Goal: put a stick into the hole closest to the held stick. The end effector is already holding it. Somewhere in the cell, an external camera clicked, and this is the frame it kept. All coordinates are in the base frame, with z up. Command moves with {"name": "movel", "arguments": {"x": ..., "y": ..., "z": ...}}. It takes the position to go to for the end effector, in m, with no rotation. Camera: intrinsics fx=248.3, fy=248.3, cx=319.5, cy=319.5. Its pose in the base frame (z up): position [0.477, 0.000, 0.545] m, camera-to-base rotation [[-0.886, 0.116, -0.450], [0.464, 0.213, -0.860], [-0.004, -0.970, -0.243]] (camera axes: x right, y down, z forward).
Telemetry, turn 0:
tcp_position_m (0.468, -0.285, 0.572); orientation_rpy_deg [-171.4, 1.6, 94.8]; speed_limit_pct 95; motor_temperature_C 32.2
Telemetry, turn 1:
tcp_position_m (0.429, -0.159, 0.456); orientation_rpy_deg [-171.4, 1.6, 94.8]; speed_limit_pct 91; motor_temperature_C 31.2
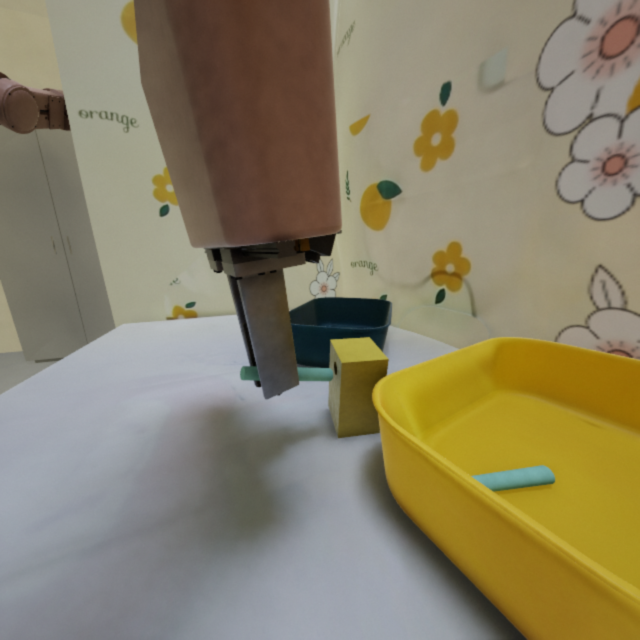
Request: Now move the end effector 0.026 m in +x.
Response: {"name": "movel", "arguments": {"x": 0.455, "y": -0.159, "z": 0.456}}
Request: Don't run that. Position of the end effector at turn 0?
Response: (0.468, -0.285, 0.572)
